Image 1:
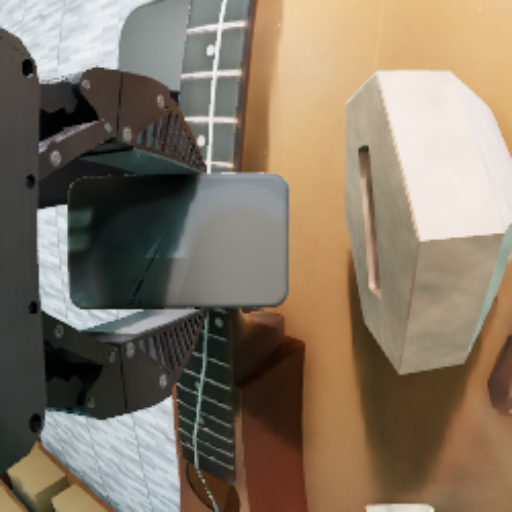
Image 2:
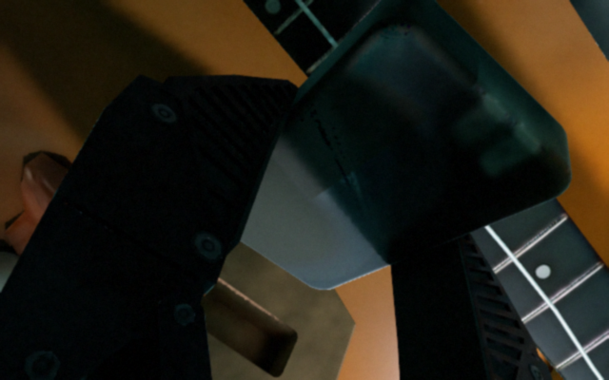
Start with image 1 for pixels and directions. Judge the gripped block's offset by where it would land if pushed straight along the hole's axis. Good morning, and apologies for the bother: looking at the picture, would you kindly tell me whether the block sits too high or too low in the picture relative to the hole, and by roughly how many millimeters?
Too low, by 4.6 mm
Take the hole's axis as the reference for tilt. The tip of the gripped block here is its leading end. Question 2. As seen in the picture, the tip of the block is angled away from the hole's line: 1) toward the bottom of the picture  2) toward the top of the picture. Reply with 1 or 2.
1
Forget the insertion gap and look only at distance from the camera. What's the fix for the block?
Move it toward the camera.
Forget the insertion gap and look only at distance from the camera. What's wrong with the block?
Too far from the camera.
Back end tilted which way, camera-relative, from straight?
Toward the camera.
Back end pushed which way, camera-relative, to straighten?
Away from the camera.
